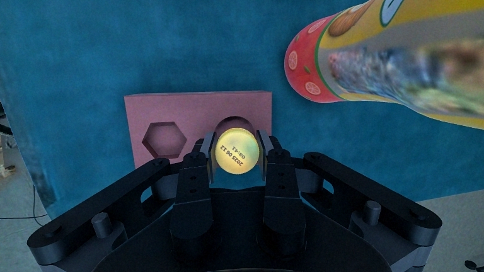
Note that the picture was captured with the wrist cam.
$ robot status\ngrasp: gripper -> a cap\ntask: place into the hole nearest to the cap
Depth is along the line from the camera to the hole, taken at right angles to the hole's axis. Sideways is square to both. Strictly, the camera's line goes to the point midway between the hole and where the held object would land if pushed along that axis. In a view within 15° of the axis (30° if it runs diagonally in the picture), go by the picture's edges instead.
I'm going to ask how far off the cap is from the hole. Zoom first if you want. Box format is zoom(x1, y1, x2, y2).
zoom(160, 90, 260, 190)
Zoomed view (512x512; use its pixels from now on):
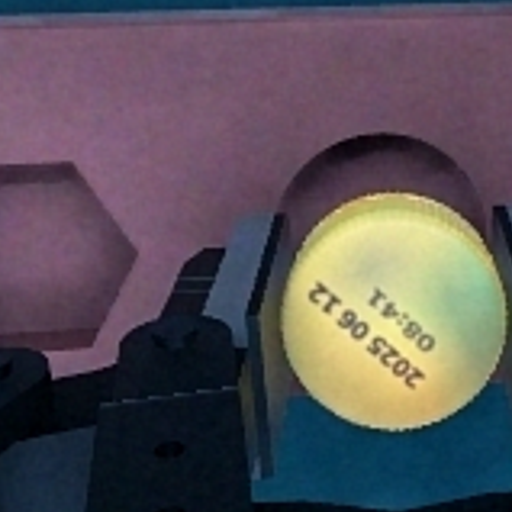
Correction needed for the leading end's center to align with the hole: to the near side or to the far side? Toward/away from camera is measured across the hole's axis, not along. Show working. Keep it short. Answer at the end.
Leading end at [393, 296], hole at [380, 240]
Gap along the axis ≈ 16.3 mm
Pushed straight in, it lands at [381, 266]
Its miss has a component of 23.9 px to the far side
Scale that way ≈ 5.98 px/mm
Offset = 23.9 / 5.98 = 4.0 mm
Final answer: near side
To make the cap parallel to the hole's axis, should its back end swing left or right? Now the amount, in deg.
right, 4 degrees
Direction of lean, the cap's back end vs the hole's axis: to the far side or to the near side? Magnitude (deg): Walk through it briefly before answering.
If it were straight, the cap would be seen about 19° from end-on
It's seen about 12° from end-on
Its back end leans 19 - 12 = 7° to the near side, so its leading end points to the far side
Final answer: near side, 7 degrees
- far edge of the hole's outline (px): [420, 333]
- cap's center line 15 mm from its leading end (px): [394, 320]
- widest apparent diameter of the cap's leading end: 211 px
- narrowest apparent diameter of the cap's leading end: 205 px
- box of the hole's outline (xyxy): [272, 133, 486, 341]
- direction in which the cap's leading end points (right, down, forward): [-0.03, -0.16, 0.99]
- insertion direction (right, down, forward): [-0.14, -0.25, 0.96]
